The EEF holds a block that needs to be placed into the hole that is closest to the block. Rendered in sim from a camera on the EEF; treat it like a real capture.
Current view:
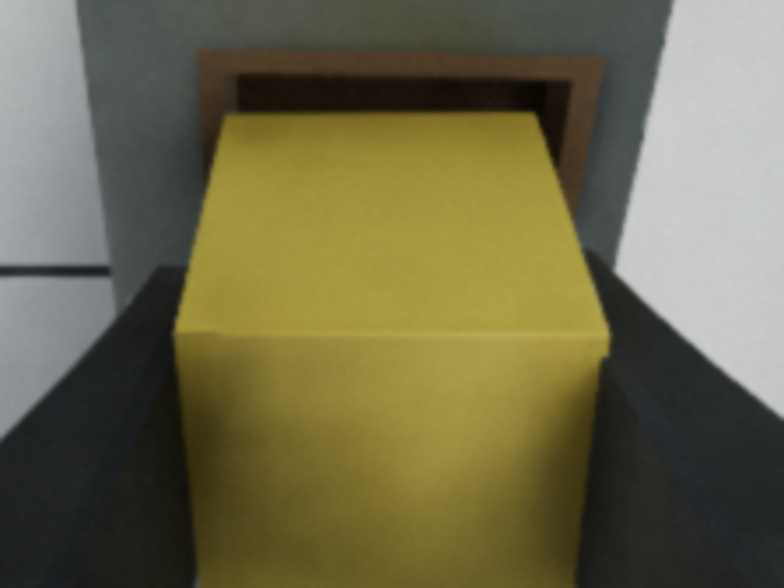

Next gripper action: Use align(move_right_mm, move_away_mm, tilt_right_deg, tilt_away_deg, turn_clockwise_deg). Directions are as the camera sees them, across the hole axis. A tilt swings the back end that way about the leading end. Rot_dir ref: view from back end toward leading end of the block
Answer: align(1.9, -2.1, 0, 6, 2)
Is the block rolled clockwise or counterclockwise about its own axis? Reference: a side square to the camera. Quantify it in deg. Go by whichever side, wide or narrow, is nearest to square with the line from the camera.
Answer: clockwise, 2°
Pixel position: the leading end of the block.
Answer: [378, 240]
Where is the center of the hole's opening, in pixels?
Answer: [390, 209]
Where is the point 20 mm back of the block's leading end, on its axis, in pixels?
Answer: [382, 346]
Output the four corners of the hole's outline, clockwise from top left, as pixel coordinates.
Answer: [225, 72], [573, 80], [531, 325], [236, 319]
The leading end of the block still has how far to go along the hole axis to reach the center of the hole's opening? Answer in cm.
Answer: 0.37 cm
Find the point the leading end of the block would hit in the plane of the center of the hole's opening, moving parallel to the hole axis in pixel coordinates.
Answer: [377, 221]
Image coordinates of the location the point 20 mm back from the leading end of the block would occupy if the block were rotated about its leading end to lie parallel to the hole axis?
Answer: [383, 360]
